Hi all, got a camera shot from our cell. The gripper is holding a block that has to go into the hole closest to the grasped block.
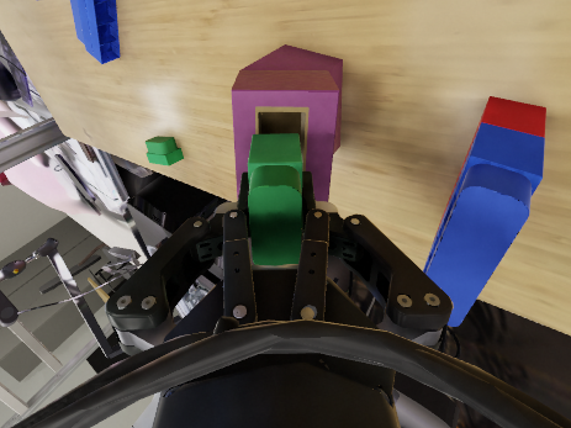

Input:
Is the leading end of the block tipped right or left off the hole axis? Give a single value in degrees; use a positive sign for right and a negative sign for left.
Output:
0

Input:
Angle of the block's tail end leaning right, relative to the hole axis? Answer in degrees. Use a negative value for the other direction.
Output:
0

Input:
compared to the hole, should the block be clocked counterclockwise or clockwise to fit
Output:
clockwise

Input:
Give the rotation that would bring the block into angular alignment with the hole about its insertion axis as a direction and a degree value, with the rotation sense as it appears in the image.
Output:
clockwise 2 deg

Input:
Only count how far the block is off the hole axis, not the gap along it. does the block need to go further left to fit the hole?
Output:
no

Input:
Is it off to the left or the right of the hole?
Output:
left

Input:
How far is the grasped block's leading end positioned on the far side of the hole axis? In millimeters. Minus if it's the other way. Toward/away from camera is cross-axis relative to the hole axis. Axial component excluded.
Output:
12

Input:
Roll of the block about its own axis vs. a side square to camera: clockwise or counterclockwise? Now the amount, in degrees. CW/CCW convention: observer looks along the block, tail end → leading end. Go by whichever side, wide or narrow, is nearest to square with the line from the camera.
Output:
Counterclockwise, 2°
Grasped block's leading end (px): (276, 173)
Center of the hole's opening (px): (281, 153)
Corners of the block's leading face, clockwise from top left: (252, 134), (298, 133), (298, 208), (256, 208)
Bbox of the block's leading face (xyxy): [252, 133, 298, 208]
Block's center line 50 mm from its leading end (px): (276, 221)
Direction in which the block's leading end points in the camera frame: [0.03, -0.44, 0.90]
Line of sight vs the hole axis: 29°
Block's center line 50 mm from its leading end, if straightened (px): (276, 221)
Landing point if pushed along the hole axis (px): (276, 168)
